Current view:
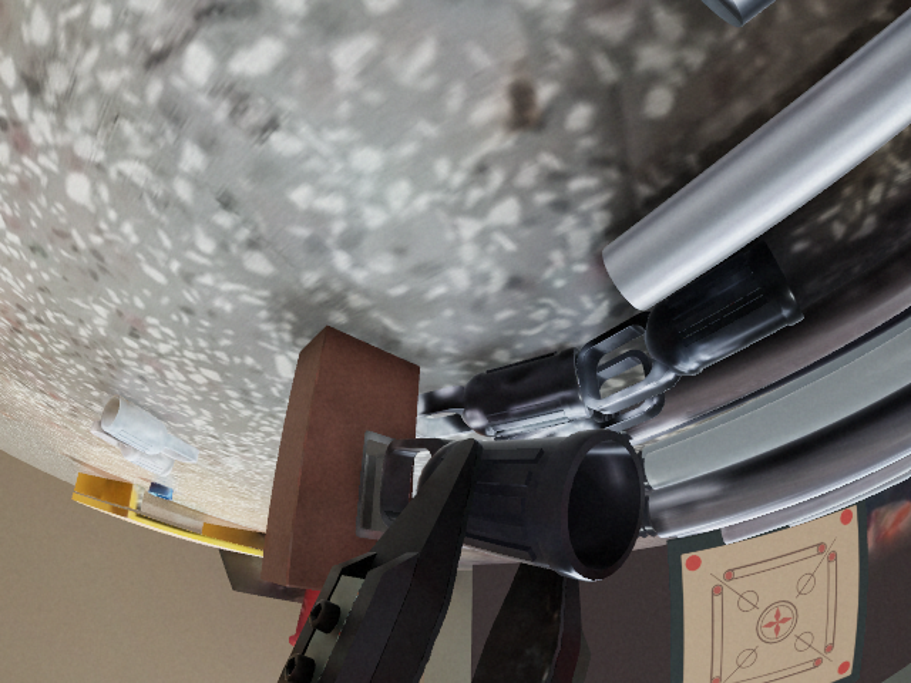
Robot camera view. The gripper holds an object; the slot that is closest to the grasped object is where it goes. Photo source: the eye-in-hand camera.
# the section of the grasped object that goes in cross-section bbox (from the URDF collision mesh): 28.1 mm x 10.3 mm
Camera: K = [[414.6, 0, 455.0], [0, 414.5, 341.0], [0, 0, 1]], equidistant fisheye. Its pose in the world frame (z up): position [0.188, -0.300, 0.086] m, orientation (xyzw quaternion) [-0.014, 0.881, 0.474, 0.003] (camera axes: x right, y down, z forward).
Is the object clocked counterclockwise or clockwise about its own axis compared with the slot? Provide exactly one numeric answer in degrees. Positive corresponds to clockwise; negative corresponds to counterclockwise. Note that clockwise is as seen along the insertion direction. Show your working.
Across its leading end, its midline runs from [390, 513] to [396, 450]
Matched to the slot, that would run from [387, 513] to [400, 451]
So it's rolled about 7° counterclockwise
=> -7
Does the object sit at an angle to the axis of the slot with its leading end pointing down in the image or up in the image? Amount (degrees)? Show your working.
Leading end at [393, 482]
50 mm back along its center line: [494, 498]
If it were straight, that would be at [509, 449]
The difference has a component of 42.0 px down in the image
At about 4.13 px/mm, that's 42.0 / 4.13 = 10.2 mm
Its back end leans asin(10.2 / 50) = 12° that way, so its leading end points up in the image
=> 12° up
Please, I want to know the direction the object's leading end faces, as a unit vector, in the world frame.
[0.57, 0.78, -0.25]
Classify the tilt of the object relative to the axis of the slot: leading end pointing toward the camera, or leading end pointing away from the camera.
Away
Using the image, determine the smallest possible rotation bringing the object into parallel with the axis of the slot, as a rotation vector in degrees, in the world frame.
[11, -10, -4]
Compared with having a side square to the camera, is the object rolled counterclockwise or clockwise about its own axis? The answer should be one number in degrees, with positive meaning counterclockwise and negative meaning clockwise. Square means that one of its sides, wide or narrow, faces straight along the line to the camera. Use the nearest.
6
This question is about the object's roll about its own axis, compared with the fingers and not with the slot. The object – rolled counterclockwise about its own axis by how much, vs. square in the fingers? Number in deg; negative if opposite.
27
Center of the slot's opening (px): [380, 486]
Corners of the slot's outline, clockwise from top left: [367, 438], [399, 448], [394, 533], [359, 527]
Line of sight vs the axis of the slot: 34°
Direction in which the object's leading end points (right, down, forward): [-0.59, 0.20, 0.78]
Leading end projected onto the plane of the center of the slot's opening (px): [381, 485]
